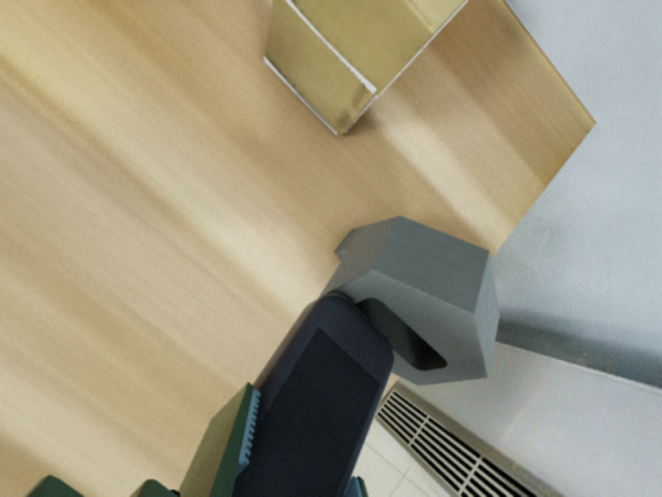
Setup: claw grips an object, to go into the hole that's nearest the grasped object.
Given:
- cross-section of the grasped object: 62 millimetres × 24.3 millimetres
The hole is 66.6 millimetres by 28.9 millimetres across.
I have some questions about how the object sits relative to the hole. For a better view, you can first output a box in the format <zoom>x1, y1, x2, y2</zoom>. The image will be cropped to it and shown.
<zoom>200, 157, 540, 497</zoom>
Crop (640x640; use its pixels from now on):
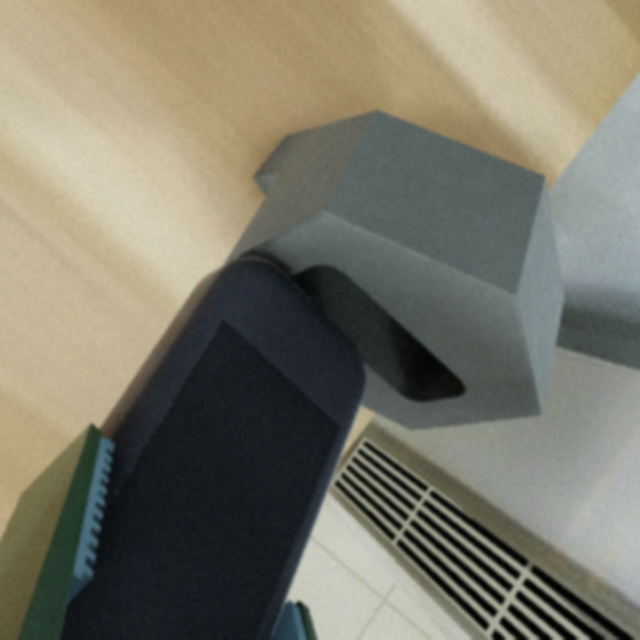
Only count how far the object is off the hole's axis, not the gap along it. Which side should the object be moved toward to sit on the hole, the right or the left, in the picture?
right
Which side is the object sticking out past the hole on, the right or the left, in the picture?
left
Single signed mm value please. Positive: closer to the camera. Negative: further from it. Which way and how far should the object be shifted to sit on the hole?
-1.8
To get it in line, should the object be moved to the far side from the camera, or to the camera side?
To the far side from the camera, 1.8 mm.
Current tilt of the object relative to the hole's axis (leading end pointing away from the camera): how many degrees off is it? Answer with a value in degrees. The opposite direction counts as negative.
3
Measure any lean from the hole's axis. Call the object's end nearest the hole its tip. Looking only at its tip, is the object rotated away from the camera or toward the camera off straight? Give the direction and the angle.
Away from the camera, 3°
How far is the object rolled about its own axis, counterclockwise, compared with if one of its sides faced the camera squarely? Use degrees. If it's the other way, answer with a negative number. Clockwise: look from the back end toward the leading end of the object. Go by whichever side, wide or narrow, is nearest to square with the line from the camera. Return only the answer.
-25
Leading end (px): (297, 307)
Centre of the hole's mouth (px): (373, 337)
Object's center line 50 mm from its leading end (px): (228, 439)
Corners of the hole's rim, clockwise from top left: (275, 283), (329, 258), (476, 393), (410, 404)
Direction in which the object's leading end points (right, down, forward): [0.44, -0.61, 0.67]
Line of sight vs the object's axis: 56 deg
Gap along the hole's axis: 3.6 mm
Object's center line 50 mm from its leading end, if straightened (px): (227, 443)
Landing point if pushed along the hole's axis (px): (301, 298)
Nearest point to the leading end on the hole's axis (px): (369, 346)
